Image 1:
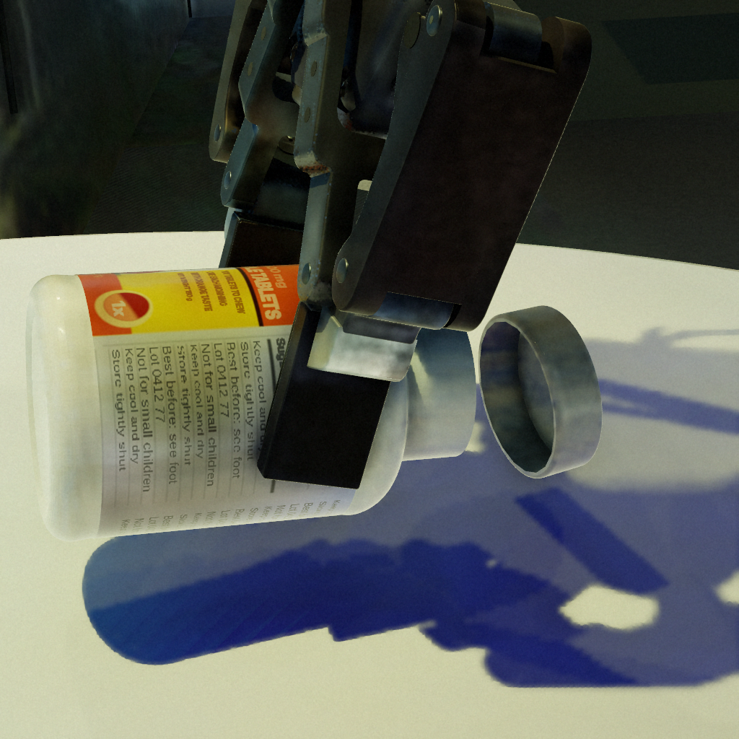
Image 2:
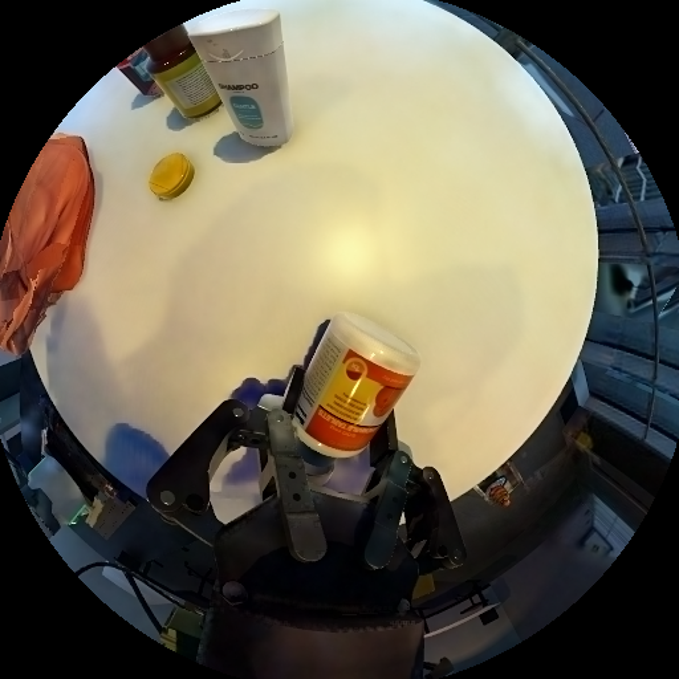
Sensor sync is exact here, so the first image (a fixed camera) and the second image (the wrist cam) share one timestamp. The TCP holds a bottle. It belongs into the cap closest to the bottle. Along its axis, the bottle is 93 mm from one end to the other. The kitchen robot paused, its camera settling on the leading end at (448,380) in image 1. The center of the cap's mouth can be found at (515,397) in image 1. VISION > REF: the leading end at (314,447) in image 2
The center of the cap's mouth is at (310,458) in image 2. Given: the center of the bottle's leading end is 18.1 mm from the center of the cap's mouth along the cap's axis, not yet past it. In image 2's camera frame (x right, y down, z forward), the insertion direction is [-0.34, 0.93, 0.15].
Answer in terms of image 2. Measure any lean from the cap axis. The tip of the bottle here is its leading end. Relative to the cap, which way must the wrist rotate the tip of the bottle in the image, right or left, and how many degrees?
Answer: Right, 7.6 degrees
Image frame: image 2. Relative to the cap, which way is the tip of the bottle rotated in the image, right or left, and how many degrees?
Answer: Left, 7.6 degrees
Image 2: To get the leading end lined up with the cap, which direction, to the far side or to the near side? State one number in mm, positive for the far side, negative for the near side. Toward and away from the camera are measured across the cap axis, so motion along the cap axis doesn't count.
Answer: 9.7
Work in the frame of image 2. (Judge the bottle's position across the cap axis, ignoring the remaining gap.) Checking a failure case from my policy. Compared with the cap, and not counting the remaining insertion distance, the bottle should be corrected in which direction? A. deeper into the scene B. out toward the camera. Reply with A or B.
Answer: A
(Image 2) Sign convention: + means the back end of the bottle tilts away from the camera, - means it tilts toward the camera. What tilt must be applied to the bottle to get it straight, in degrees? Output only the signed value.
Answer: +5.8
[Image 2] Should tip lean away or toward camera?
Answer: toward
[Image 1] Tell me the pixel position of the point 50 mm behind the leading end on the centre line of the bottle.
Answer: (234,395)
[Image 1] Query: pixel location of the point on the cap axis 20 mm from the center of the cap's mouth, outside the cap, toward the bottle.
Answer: (439,416)
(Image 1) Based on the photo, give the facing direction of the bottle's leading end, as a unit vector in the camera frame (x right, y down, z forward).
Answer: [0.95, -0.06, 0.29]
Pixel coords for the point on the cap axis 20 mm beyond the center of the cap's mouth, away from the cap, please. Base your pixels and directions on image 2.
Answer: (318,439)
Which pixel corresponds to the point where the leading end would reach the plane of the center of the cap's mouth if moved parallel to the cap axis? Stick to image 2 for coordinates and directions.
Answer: (307,465)
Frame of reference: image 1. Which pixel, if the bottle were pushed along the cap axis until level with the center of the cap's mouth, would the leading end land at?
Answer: (518,363)
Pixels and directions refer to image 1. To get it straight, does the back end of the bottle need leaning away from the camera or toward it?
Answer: Toward the camera
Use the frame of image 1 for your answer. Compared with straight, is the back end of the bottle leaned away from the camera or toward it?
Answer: Away from the camera
